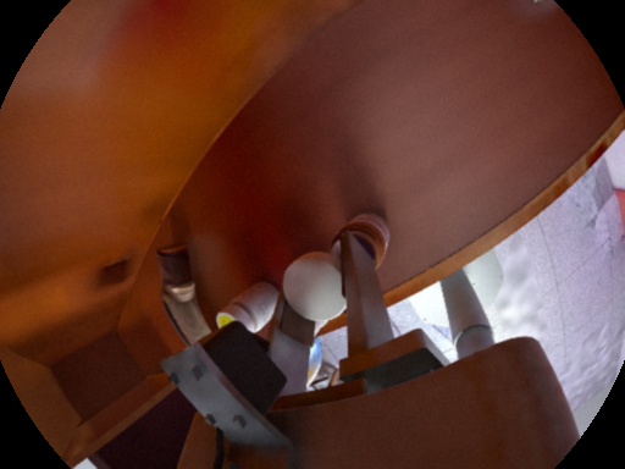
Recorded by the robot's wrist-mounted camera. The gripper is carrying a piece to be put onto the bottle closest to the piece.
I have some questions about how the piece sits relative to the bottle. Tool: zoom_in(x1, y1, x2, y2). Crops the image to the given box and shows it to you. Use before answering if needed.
zoom_in(270, 210, 420, 360)
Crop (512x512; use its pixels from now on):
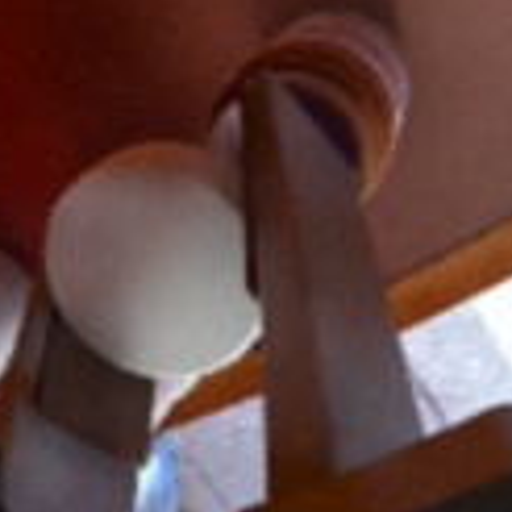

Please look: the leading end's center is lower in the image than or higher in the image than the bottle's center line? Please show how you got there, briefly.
Leading end at (173, 250), bottle at (280, 165)
Gap along the axis ≈ 22.9 mm
Pushed straight on, it lands at (216, 199)
Its miss has a component of 42.1 px down in the image
Scale that way ≈ 5.06 px/mm
Offset = 42.1 / 5.06 = 8.3 mm
Final answer: Lower
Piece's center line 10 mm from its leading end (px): (152, 275)
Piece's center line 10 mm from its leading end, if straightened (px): (150, 278)
